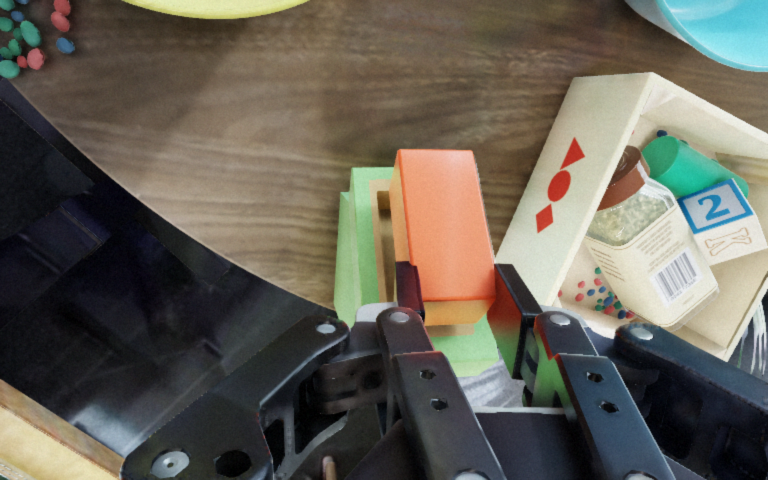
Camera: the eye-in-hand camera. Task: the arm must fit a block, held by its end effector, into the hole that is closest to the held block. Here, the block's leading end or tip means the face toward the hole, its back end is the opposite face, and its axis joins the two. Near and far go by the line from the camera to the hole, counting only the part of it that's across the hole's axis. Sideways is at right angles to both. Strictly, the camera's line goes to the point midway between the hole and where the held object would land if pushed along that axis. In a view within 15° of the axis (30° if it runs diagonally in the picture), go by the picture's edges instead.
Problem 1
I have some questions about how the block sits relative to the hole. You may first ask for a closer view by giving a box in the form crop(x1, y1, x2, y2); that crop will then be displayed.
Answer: crop(330, 160, 570, 400)
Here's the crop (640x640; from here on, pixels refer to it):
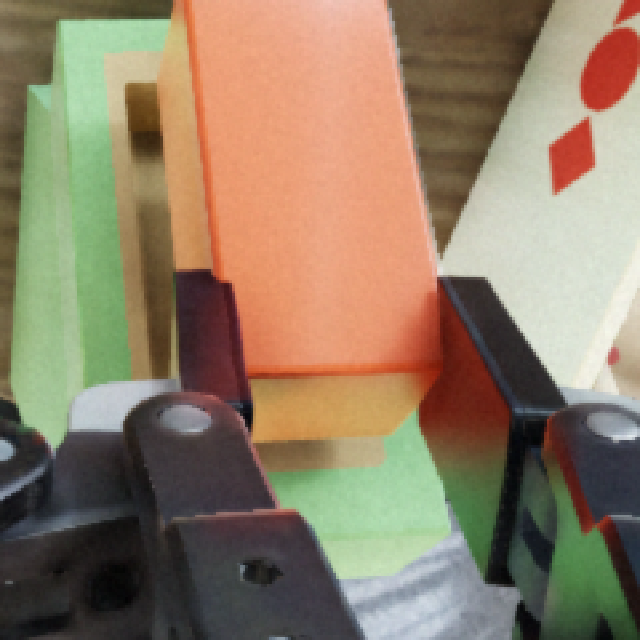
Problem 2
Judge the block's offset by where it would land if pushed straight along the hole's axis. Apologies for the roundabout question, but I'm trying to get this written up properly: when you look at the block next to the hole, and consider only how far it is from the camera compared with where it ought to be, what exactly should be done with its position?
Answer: Move it farther from the camera
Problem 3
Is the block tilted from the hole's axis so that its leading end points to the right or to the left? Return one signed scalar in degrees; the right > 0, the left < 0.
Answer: -1
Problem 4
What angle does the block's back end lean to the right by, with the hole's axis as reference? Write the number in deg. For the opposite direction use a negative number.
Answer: 1
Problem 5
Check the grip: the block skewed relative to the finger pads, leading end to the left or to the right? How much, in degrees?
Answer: Left, 6°
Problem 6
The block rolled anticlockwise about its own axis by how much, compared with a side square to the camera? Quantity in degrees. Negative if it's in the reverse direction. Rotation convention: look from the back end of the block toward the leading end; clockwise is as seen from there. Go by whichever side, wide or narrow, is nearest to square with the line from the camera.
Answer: 32
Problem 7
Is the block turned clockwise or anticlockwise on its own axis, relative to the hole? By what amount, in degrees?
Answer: 0°
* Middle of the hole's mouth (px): (236, 245)
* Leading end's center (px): (267, 248)
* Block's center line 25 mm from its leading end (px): (309, 171)
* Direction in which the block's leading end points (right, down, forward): [-0.14, 0.44, 0.89]
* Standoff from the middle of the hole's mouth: 7 mm
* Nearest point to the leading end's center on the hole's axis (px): (244, 226)
